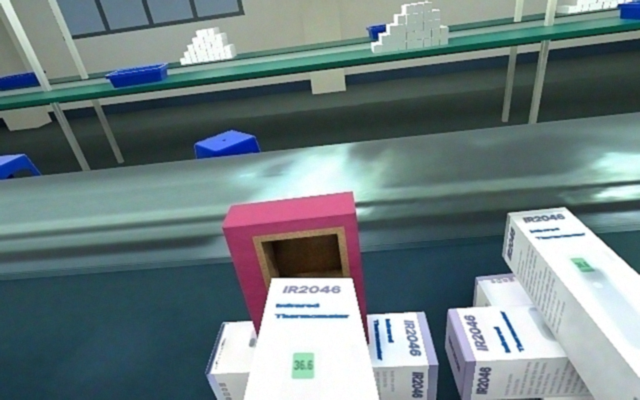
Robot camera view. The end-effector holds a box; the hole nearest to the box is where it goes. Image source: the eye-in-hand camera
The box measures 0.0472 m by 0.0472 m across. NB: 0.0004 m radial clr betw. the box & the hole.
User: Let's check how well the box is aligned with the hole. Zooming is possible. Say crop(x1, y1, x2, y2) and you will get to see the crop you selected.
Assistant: crop(220, 140, 480, 400)
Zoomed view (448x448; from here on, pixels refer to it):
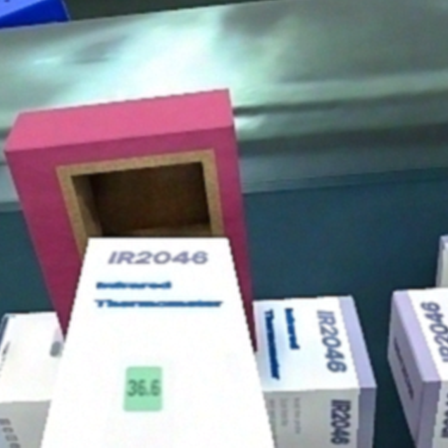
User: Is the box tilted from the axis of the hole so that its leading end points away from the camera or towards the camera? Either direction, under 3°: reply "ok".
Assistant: Away
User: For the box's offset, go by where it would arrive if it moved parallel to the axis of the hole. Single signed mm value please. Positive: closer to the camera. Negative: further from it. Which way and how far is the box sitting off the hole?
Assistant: -13.5
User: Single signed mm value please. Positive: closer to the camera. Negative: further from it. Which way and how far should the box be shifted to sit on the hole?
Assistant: 13.5
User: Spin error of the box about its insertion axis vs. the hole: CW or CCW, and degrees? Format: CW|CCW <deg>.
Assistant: CW 8.5
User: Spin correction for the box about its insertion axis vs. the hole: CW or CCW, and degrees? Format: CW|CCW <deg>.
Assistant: CCW 8.5
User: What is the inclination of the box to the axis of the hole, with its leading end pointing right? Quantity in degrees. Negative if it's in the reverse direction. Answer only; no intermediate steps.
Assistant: -0.7
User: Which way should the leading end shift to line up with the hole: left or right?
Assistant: Left
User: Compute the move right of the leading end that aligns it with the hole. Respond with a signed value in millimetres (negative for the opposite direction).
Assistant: -5.7
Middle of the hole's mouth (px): [146, 220]
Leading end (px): [158, 297]
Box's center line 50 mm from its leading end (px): [157, 400]
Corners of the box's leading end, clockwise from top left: [89, 236], [227, 236], [222, 354], [92, 355]
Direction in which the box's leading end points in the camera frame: [-0.02, -0.26, 0.96]
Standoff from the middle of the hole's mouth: 25.4 mm
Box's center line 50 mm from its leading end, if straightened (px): [154, 432]
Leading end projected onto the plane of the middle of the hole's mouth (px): [159, 247]
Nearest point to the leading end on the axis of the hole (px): [143, 268]
